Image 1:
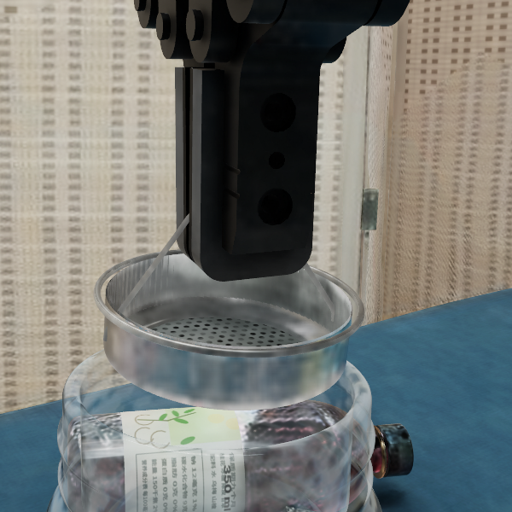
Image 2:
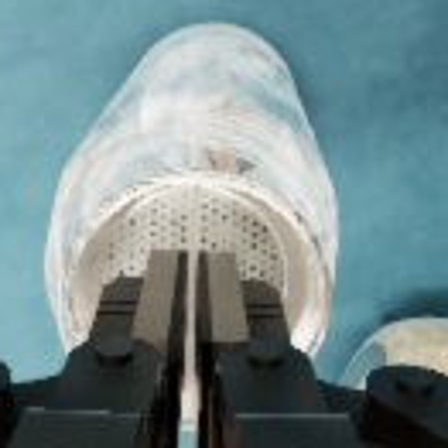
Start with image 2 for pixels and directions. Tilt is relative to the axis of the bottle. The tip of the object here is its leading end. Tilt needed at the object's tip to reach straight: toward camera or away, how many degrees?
Toward, 2.0°
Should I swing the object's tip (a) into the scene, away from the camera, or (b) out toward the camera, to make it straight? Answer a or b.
b
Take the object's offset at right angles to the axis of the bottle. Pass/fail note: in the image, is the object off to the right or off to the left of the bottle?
Off to the right
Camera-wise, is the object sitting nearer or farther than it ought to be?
nearer
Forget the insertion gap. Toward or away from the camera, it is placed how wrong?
Too much toward the camera
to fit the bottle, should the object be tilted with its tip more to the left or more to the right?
right
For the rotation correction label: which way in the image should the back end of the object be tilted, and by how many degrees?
Left, 5.4°
